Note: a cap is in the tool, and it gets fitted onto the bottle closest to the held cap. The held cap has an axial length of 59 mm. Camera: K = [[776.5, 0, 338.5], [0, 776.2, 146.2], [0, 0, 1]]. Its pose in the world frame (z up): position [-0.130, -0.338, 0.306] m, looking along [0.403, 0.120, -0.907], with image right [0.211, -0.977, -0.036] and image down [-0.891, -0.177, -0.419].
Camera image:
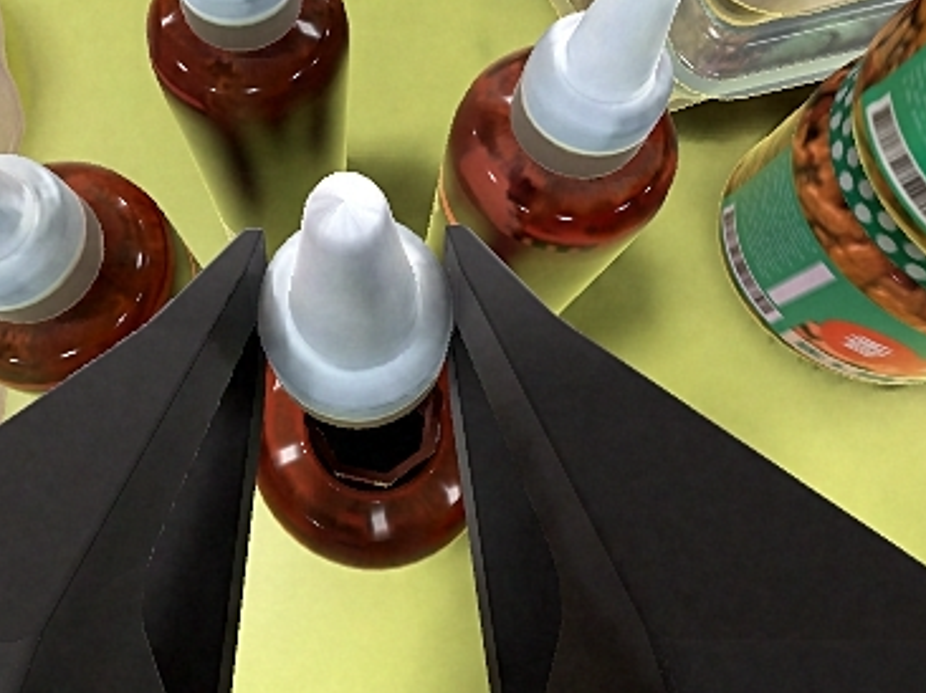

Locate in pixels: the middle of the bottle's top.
(373, 407)
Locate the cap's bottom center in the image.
(357, 336)
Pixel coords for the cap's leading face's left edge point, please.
(268, 336)
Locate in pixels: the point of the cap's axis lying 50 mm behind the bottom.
(350, 234)
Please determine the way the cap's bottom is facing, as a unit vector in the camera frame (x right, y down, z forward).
[0.03, 0.42, 0.91]
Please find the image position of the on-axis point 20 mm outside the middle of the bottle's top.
(374, 390)
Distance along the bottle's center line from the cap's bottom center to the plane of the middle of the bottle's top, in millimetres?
Unclear when looking along the axis: probably 0 to 12 mm. A look from the side would settle it.
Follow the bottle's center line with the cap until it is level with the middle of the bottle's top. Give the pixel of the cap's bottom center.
(357, 342)
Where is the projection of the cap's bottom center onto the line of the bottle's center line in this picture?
(373, 403)
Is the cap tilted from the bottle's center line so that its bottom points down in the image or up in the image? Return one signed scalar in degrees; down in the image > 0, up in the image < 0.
0
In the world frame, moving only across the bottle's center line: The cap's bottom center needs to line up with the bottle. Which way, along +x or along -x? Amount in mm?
-x, 9.5 mm
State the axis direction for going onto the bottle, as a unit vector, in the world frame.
[0.00, 0.00, -1.00]
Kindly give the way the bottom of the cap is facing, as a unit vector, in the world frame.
[-0.01, 0.00, -1.00]
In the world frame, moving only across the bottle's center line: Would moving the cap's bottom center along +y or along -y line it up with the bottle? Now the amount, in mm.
-y, 4.6 mm
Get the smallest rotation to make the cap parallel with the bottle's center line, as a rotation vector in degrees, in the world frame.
[0, 0, 0]
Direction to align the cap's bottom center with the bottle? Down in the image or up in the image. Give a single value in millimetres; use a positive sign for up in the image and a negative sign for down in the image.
-10.2
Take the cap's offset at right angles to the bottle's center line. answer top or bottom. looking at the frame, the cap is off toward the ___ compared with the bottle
top
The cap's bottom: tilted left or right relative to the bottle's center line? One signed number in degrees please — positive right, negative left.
0
